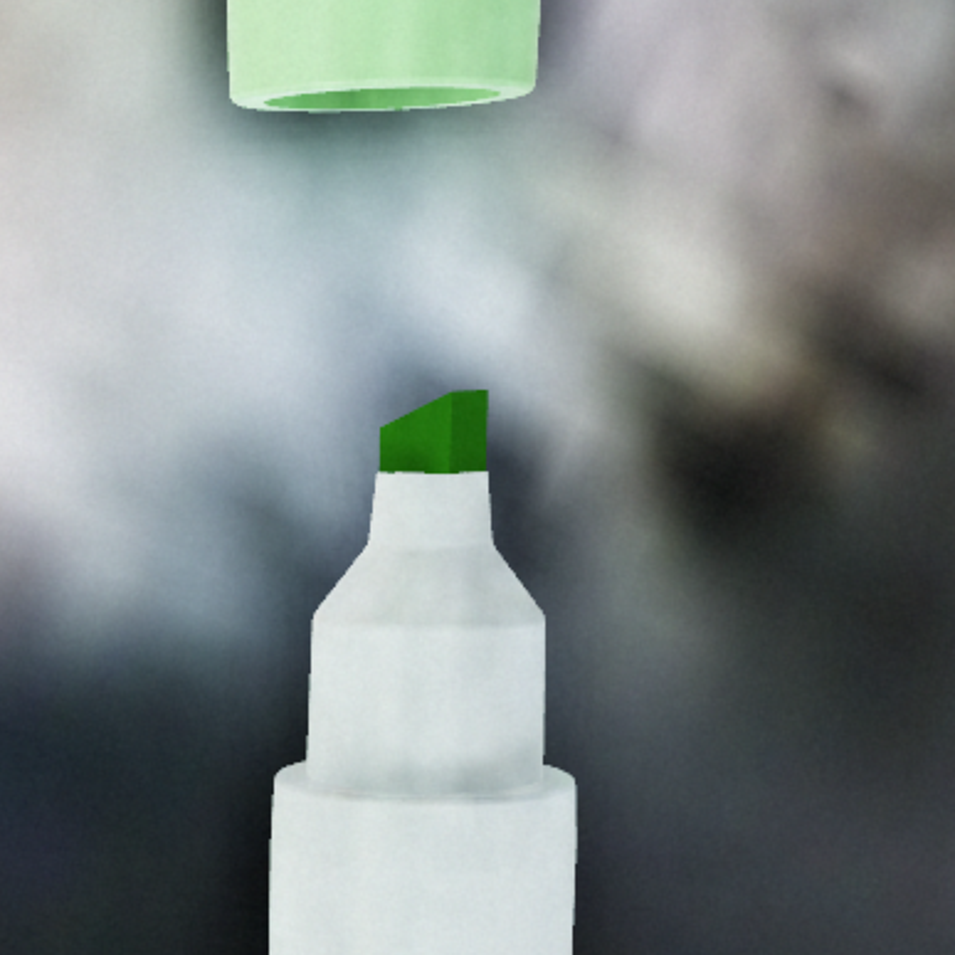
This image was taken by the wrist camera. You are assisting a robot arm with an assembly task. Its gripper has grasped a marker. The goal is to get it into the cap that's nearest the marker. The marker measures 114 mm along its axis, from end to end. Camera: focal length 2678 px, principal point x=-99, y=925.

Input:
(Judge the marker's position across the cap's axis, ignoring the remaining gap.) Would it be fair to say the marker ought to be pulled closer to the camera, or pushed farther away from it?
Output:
pushed
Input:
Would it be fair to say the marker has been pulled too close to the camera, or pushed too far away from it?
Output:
pulled
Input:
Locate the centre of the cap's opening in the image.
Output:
x=381, y=98
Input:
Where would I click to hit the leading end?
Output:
x=443, y=390
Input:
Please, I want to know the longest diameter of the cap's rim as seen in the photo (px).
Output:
238
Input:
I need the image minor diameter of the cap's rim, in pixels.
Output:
20
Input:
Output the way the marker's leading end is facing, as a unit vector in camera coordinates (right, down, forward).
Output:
[-0.02, -0.98, -0.22]
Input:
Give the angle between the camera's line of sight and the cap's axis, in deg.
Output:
85
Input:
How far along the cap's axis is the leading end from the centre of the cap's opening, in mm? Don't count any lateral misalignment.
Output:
16 mm
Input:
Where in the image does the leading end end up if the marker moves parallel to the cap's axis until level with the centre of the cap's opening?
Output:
x=448, y=81
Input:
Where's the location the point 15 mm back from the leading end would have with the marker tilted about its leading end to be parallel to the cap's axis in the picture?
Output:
x=438, y=662
